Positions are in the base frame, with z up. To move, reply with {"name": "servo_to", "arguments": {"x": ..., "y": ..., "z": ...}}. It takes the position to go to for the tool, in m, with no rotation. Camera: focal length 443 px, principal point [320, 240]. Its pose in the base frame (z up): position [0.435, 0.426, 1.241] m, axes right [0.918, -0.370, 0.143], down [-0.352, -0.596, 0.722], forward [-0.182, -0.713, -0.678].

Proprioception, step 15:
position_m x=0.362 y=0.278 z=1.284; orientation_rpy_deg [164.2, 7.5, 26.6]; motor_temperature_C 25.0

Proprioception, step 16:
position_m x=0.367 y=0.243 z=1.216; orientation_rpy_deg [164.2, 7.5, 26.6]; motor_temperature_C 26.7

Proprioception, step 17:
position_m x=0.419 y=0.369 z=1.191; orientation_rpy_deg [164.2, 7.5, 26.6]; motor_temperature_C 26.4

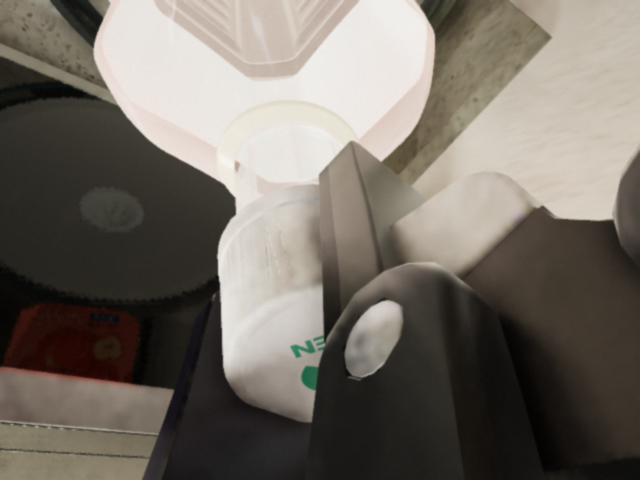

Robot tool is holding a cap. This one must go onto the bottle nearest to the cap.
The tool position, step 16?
x=0.367 y=0.243 z=1.216
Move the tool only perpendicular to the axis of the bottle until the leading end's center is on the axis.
{"name": "servo_to", "arguments": {"x": 0.419, "y": 0.367, "z": 1.191}}
